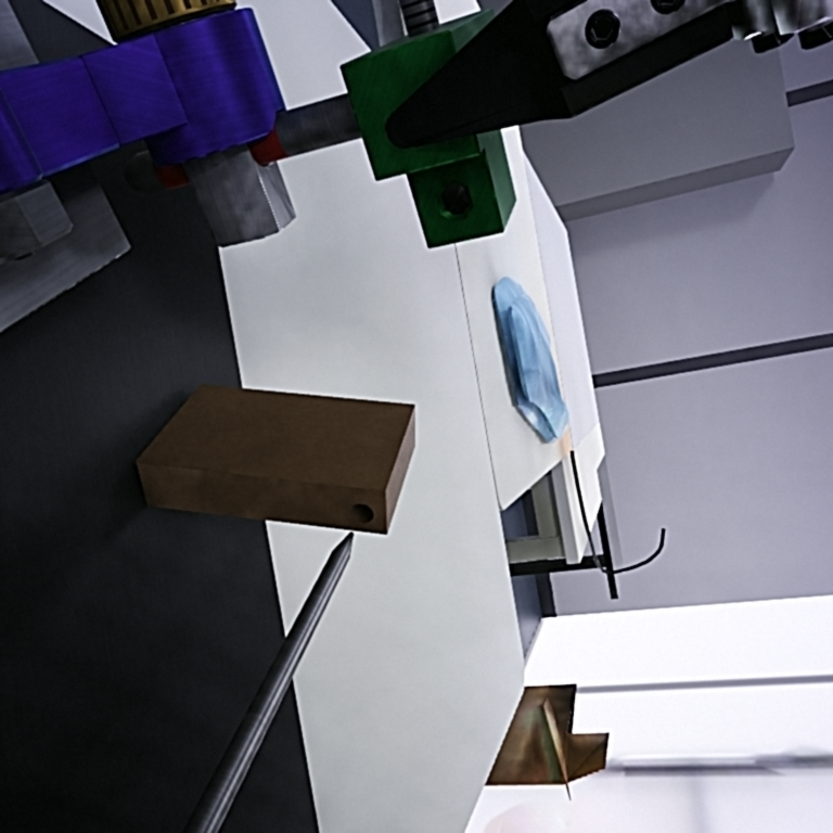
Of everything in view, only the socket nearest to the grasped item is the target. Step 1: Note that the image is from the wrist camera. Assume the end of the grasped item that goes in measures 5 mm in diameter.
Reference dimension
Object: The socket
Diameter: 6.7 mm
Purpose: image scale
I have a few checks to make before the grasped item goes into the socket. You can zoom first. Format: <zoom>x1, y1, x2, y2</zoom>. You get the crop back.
<zoom>250, 450, 430, 630</zoom>
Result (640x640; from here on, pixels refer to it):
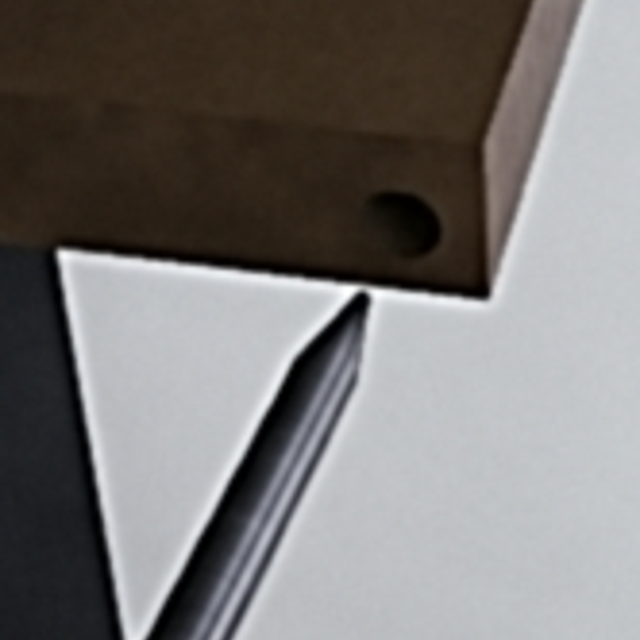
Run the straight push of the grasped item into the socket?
No. Swing the grasped item's back end 4° to the right and 9° further from the camera, pivoting on its leading end. Move the grasped item 0.6 mm to the right and 3.4 mm nearer to the camera. Then guide it straight in.
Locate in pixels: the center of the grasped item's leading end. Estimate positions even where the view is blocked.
[364, 294]
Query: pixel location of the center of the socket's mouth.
[399, 225]
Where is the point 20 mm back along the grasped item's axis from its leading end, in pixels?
[288, 444]
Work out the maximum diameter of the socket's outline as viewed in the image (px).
87
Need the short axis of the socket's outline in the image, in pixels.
64
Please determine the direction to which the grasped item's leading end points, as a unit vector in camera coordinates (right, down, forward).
[0.18, -0.38, 0.91]
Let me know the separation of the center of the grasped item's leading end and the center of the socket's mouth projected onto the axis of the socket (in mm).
4.9
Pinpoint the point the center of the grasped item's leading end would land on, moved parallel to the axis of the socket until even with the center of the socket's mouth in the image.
[380, 253]
